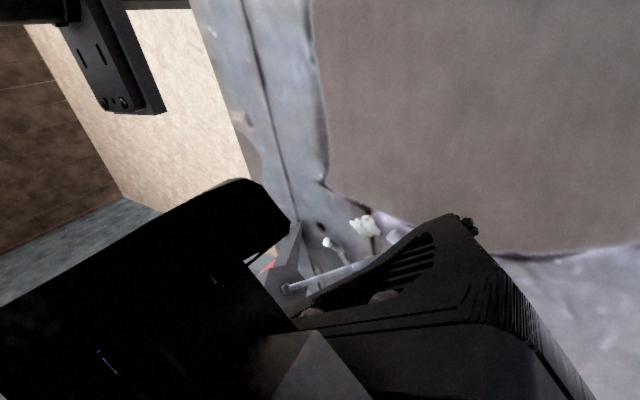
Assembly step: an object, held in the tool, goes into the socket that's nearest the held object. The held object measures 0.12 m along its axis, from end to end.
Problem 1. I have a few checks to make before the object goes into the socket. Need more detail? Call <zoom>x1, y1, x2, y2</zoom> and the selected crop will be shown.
<zoom>230, 250, 330, 350</zoom>
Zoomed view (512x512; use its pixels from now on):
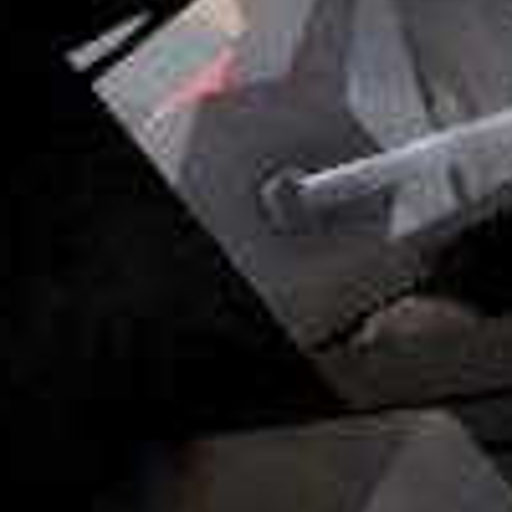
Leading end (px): (287, 202)
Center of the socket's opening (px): (288, 201)
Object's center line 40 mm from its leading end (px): (486, 134)
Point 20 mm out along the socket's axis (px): (367, 170)
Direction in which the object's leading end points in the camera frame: [-0.61, 0.40, 0.69]
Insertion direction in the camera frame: [-0.54, 0.42, 0.73]
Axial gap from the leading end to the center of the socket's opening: 0.8 mm
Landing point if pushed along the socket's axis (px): (284, 203)
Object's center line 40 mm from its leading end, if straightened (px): (461, 134)
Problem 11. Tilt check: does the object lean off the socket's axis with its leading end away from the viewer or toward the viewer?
Toward
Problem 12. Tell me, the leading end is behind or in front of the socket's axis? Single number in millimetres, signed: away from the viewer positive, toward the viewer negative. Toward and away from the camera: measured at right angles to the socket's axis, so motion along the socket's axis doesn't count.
-0.6
